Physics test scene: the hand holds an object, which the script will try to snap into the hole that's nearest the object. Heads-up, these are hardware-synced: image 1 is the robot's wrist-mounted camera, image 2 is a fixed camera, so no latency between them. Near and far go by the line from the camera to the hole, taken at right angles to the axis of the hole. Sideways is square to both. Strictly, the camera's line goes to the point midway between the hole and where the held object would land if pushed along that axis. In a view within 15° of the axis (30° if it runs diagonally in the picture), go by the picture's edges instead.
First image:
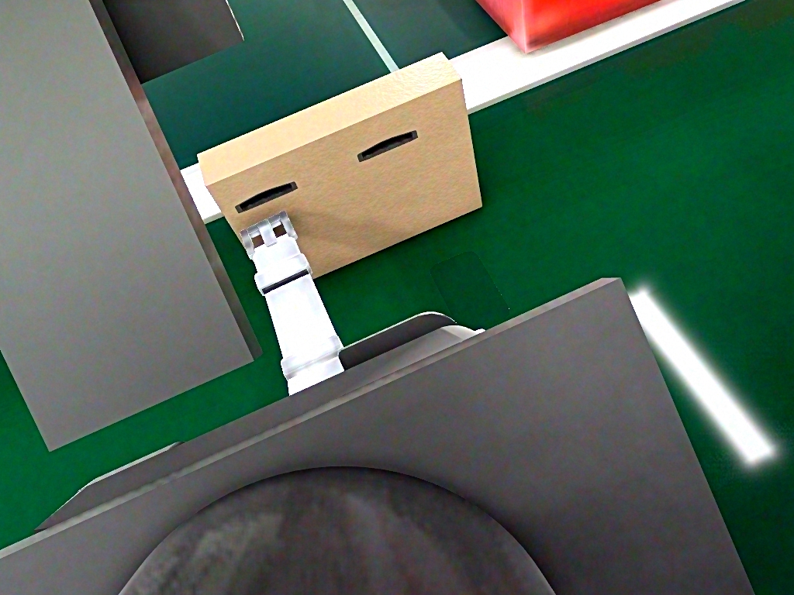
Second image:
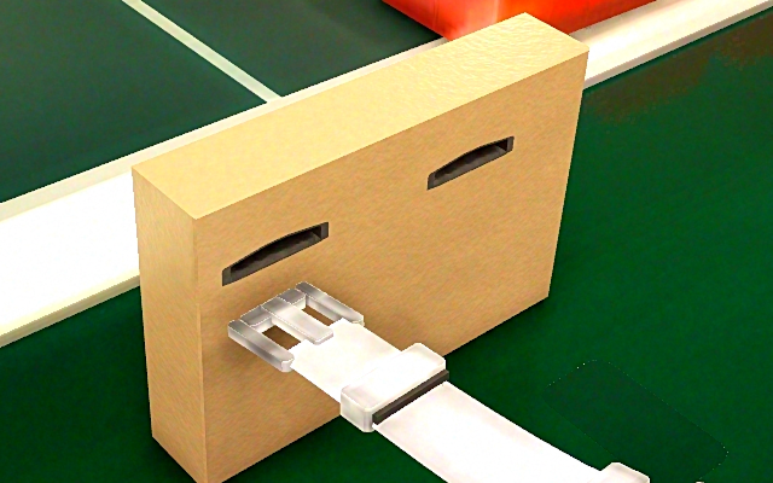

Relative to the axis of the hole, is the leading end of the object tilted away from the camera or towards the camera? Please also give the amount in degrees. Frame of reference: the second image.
away, 4°
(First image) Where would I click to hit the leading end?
[263, 221]
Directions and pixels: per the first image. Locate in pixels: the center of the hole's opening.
[266, 196]
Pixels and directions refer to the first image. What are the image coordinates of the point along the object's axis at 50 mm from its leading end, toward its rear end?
[289, 300]
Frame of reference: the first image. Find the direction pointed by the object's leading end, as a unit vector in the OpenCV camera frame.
[-0.33, -0.64, 0.69]
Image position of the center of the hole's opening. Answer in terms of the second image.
[276, 250]
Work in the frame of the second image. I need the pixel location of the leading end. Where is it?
[264, 303]
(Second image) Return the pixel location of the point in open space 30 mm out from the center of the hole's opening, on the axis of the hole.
[376, 331]
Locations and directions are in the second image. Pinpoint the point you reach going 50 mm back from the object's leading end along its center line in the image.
[444, 426]
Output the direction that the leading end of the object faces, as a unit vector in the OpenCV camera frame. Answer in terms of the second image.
[-0.68, -0.39, 0.62]
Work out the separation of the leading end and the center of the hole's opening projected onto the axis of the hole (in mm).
3 mm
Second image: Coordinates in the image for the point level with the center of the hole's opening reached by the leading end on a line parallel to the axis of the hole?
[254, 294]
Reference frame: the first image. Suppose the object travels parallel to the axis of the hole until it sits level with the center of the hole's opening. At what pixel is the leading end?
[261, 215]
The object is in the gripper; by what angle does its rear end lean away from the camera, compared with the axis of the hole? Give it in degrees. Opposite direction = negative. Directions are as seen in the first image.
-6
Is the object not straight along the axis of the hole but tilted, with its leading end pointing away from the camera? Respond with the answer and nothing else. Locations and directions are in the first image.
yes
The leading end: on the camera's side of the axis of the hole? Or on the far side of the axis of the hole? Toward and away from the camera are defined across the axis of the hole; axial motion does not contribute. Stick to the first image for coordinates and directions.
far side
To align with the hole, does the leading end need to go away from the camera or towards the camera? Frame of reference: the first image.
towards
